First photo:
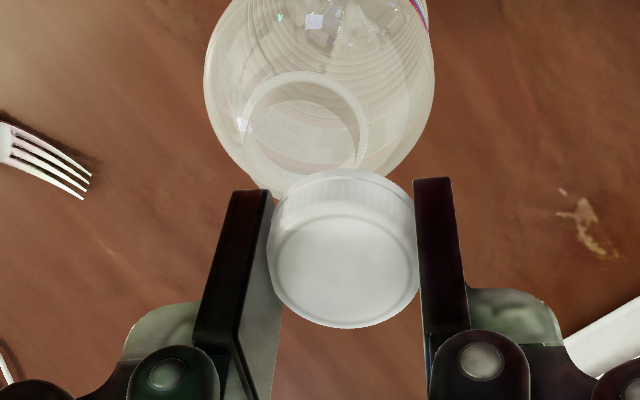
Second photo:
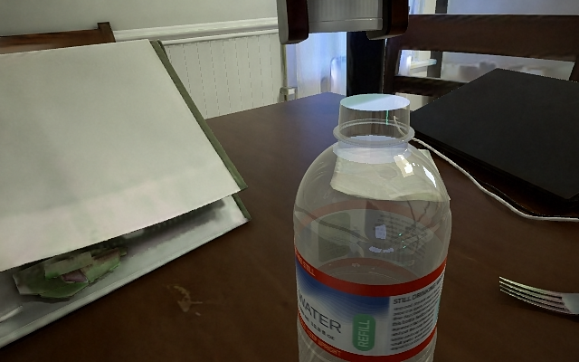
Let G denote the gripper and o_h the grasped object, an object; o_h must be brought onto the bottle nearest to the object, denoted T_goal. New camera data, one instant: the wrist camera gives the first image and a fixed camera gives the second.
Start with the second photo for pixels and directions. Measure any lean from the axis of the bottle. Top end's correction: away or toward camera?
toward
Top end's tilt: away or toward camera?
away
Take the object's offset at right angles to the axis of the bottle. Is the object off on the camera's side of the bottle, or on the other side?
the other side
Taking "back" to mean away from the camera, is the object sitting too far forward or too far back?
too far back
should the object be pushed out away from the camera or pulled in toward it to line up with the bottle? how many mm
pulled in toward the camera, 2.9 mm
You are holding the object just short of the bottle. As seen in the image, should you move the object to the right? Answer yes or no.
Yes
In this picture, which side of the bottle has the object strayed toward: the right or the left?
It has strayed toward the left.
